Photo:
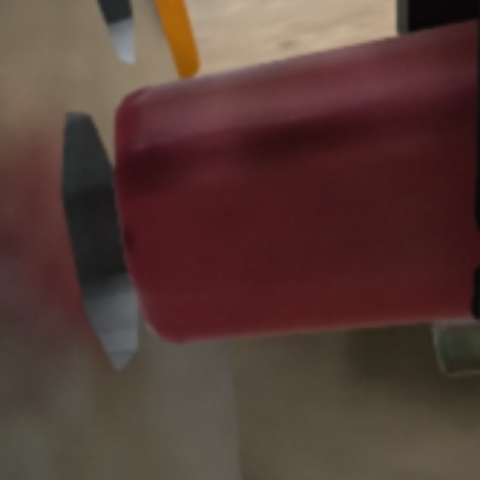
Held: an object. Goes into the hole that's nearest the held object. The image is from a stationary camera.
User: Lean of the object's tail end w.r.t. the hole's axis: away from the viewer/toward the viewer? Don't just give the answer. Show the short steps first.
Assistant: If it were straight, the object would be seen about 79° from end-on
It's seen about 82° from end-on
Its tail end leans 82 - 79 = 3° away from the viewer, so its leading end points toward the viewer
So: Away
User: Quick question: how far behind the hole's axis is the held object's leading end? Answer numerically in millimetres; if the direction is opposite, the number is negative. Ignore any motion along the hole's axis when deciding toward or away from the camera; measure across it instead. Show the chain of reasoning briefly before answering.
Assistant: Leading end at (132, 219), hole at (103, 237)
Gap along the axis ≈ 3.1 mm
Pushed straight in, it lands at (98, 225)
Its miss has a component of 2.5 px toward the viewer
Scale that way ≈ 2.44 px/mm
Offset = 2.5 / 2.44 = 1.0 mm
So: -1.0
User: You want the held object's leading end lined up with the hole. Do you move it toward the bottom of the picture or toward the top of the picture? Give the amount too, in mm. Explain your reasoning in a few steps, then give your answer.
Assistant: Leading end at (132, 219), hole at (103, 237)
Gap along the axis ≈ 3.1 mm
Pushed straight in, it lands at (98, 225)
Its miss has a component of 12.7 px toward the top of the picture
Scale that way ≈ 10.64 px/mm
Offset = 12.7 / 10.64 = 1.2 mm
So: 1.2 mm down
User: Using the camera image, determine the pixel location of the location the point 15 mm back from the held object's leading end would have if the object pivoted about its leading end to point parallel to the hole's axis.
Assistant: (310, 185)
